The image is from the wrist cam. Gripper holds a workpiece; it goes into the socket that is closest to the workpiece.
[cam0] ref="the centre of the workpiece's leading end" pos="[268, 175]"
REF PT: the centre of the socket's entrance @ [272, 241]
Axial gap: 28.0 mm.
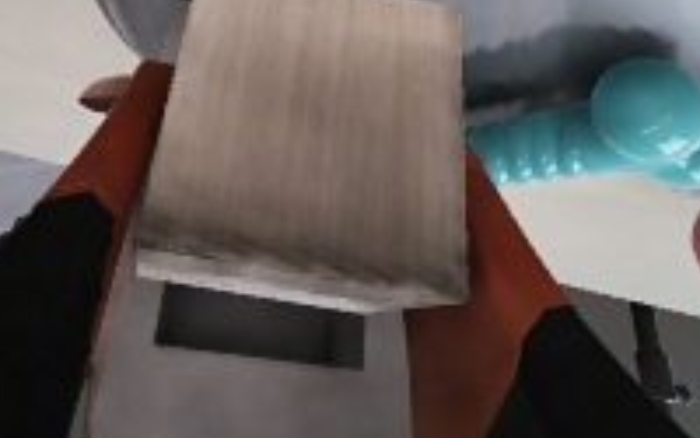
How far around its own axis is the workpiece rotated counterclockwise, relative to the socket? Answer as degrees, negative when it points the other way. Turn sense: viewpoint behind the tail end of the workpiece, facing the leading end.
-1.5
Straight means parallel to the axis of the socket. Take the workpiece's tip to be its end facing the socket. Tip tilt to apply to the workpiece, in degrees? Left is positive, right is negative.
+2.7°
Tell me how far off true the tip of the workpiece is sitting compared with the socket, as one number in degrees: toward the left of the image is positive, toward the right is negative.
-2.7°
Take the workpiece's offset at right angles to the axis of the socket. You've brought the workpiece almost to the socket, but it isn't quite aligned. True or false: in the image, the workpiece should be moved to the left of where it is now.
False
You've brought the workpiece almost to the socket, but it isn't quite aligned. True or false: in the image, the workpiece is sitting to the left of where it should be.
True
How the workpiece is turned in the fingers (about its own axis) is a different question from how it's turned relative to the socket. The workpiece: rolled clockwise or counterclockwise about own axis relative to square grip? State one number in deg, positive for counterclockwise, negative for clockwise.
-0.9
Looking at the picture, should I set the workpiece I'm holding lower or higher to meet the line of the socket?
lower
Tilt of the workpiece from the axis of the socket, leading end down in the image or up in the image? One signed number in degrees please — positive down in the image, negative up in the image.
-2.4
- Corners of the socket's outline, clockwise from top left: [192, 127], [368, 159], [364, 371], [152, 344]
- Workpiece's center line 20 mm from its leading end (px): [286, 152]
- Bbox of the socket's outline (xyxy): [152, 127, 368, 371]
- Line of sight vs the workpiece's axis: 16.2 deg
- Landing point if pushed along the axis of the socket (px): [244, 204]
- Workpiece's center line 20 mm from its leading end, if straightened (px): [291, 149]
